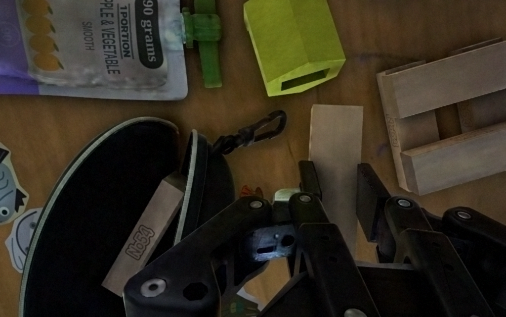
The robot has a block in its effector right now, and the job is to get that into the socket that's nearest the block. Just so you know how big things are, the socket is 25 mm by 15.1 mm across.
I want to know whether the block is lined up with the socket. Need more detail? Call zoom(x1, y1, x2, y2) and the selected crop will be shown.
zoom(210, 0, 490, 280)
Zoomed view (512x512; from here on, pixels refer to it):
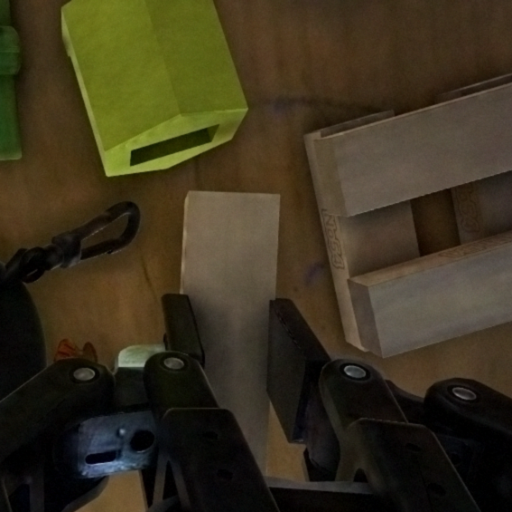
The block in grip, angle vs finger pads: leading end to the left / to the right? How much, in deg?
0°
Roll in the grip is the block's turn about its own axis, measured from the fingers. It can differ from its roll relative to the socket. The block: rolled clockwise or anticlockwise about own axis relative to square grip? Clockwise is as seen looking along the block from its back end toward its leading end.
anticlockwise
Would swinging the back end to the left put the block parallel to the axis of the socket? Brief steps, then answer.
Leading end at x=230, y=196
50 mm back along its center line: x=221, y=376
If it were straight, that would be at x=286, y=370
The difference has a component of 63.7 px to the left
At about 3.75 px/mm, that's 63.7 / 3.75 = 17.0 mm
Its back end leans asin(17.0 / 50) = 20° that way, so its leading end points to the right
=> no
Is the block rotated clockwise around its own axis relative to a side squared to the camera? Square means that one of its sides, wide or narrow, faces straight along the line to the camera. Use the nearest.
yes
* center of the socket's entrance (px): x=172, y=146
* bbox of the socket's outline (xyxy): [129, 123, 220, 166]
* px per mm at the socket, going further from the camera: 1.0
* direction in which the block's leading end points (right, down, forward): [0.06, -1.00, 0.03]
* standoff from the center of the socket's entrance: 18.6 mm
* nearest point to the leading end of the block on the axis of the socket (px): x=192, y=208
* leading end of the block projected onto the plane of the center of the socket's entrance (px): x=210, y=134
